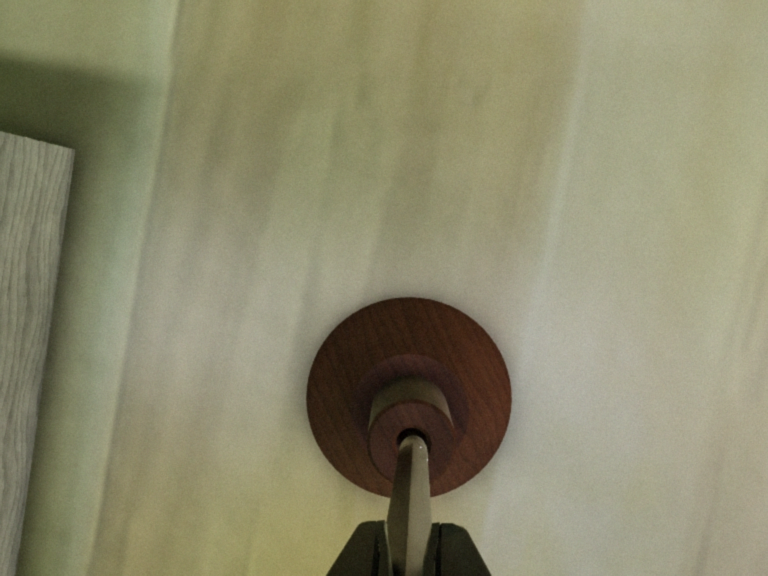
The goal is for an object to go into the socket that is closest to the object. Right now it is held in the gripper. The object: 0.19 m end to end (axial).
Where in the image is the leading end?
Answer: x=413, y=447

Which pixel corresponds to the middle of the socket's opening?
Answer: x=411, y=444

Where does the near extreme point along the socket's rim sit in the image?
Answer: x=410, y=426

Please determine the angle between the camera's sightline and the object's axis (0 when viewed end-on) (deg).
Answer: 8°

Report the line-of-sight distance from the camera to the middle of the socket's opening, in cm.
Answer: 22.7 cm

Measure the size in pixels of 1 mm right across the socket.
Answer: 3.5

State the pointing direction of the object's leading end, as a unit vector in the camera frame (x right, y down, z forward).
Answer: [0.04, 0.06, 1.00]

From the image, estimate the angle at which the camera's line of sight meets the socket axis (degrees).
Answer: 16°

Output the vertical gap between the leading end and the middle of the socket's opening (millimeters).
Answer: 12.7 mm

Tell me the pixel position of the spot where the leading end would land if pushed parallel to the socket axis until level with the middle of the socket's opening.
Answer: x=412, y=434

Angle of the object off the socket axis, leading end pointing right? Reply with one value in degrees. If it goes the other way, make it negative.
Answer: 1

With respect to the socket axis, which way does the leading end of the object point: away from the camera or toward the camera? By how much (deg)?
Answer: away, 8°

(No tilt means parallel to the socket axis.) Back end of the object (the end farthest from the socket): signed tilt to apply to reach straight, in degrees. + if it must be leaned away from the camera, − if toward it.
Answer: 8°

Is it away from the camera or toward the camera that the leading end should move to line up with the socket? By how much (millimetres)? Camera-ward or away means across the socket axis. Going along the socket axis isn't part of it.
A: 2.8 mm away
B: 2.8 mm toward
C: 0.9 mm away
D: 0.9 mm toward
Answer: A

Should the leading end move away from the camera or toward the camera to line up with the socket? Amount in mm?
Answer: away, 2.8 mm

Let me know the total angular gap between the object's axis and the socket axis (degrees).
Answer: 8°
